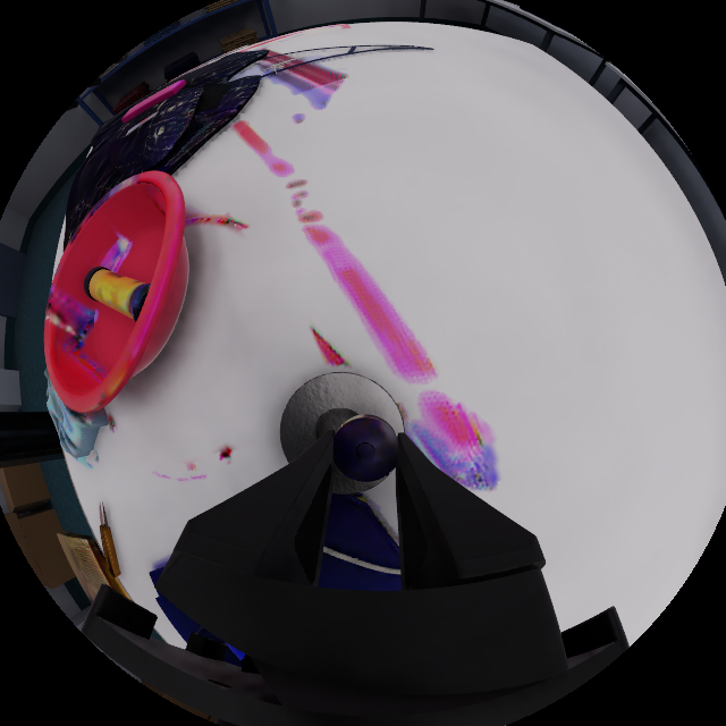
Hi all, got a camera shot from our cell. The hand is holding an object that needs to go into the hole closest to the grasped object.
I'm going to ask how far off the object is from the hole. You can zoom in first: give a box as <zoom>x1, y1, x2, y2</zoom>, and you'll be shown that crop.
<zoom>270, 350, 470, 550</zoom>
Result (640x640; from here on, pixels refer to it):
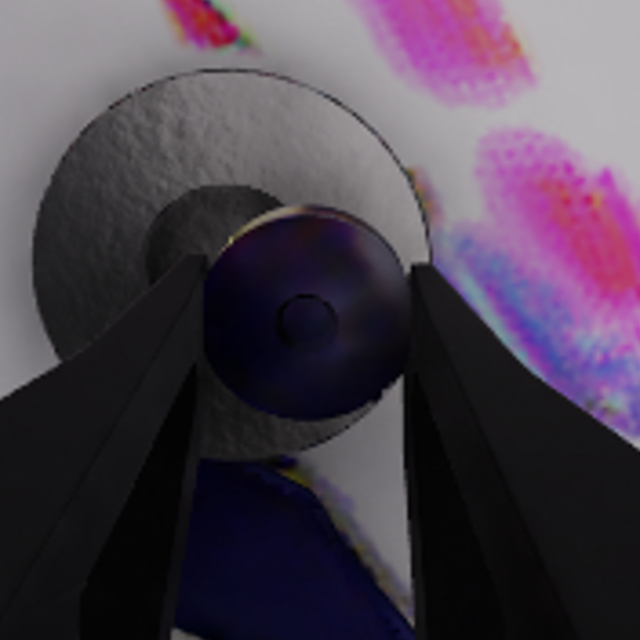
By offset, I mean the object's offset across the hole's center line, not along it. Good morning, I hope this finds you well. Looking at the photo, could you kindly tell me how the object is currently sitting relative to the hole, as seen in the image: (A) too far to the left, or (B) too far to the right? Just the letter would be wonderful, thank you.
B
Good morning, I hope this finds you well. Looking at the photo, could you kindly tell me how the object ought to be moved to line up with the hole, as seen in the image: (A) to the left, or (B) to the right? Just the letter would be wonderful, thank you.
A
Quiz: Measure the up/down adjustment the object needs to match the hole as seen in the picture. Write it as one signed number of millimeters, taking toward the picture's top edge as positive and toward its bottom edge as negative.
+1.1 mm
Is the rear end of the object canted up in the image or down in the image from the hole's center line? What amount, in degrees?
3° down
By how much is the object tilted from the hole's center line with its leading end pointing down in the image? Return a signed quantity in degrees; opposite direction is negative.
-3
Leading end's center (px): [308, 300]
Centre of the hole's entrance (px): [226, 273]
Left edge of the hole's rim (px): [137, 271]
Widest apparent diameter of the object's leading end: 200 px
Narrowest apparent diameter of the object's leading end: 188 px
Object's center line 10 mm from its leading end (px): [306, 321]
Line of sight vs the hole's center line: 12°
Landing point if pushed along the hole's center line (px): [309, 281]
